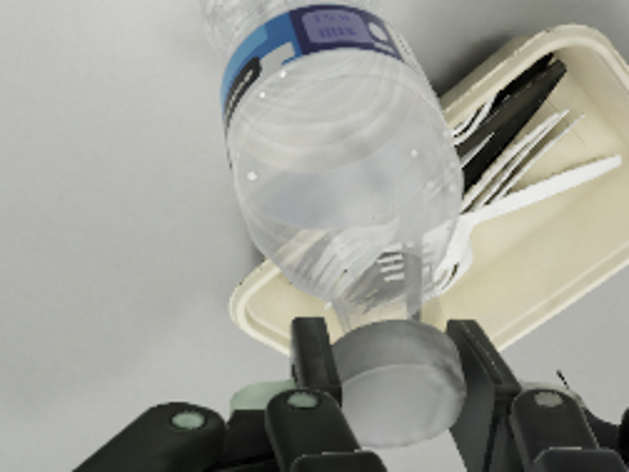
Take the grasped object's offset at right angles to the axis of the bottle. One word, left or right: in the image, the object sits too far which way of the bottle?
left
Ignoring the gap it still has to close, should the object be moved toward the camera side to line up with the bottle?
No
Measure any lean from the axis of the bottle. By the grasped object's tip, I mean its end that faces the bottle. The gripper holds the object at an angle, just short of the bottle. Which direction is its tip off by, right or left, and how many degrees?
Right, 5.1 degrees
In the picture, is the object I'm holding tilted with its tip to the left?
No
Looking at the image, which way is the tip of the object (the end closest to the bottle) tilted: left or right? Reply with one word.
right
